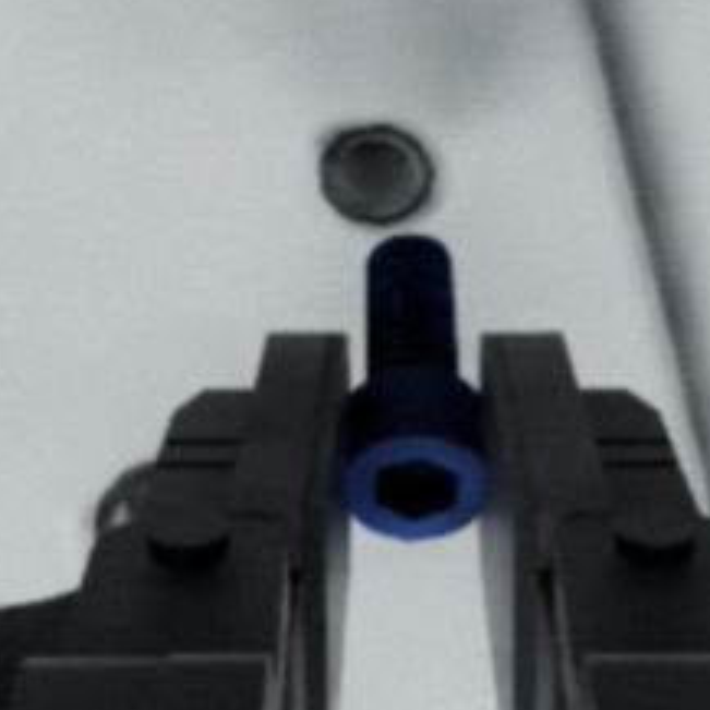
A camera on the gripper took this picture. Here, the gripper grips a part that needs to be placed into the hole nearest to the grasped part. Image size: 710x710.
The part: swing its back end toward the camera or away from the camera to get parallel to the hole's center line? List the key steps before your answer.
Leading end at (408, 262)
20 mm back along its center line: (414, 418)
If it were straight, that would be at (409, 380)
The difference has a component of 40.6 px away from the camera
At about 10.04 px/mm, that's 40.6 / 10.04 = 4.0 mm
Its back end leans asin(4.0 / 20) = 12° that way, so its leading end points toward the camera
So: Toward

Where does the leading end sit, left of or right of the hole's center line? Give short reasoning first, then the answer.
Leading end at (408, 262), hole at (375, 175)
Gap along the axis ≈ 14.9 mm
Pushed straight in, it lands at (408, 190)
Its miss has a component of 32.5 px right
Scale that way ≈ 9.84 px/mm
Offset = 32.5 / 9.84 = 3.3 mm
So: Right

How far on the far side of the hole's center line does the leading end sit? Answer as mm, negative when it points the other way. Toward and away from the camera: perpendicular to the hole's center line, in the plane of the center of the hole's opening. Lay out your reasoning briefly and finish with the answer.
Leading end at (408, 262), hole at (375, 175)
Gap along the axis ≈ 14.9 mm
Pushed straight in, it lands at (408, 190)
Its miss has a component of 14.2 px away from the camera
Scale that way ≈ 8.8 px/mm
Offset = 14.2 / 8.8 = 1.6 mm
So: 1.6
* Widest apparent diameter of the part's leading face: 87 px
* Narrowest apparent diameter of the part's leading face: 66 px
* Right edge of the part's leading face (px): (452, 262)
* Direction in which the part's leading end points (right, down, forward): [-0.02, -0.56, 0.83]
